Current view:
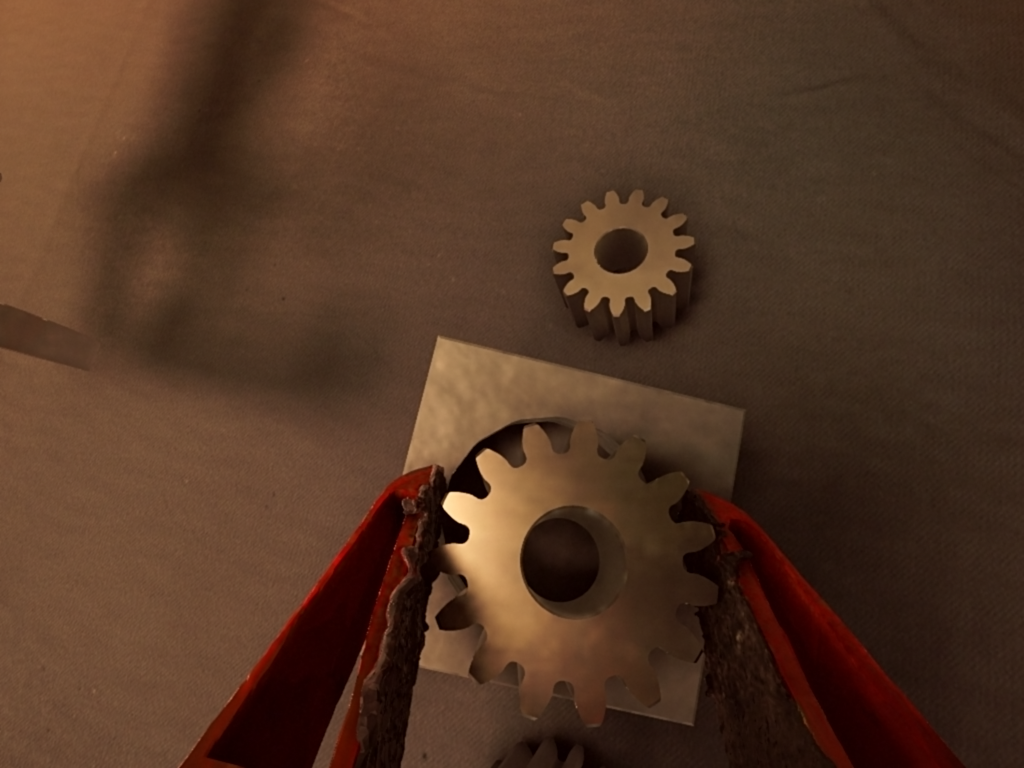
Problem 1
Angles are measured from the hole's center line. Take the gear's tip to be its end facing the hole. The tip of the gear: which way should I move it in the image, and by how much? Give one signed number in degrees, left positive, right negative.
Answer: 4°
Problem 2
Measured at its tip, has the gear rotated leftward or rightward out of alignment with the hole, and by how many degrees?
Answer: Rightward, 4°
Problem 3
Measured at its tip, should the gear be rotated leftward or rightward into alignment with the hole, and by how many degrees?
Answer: Leftward, 4°
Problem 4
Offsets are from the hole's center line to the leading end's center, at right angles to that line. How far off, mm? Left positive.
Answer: -1 mm
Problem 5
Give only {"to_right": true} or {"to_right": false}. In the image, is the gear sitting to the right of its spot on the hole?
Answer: {"to_right": true}
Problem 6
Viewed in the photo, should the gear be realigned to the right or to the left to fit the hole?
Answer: Left
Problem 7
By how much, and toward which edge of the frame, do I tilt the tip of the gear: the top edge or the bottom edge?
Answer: 10° toward the top edge
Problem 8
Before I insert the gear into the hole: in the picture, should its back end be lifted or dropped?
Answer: Dropped
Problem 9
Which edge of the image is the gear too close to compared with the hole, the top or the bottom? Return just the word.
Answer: bottom
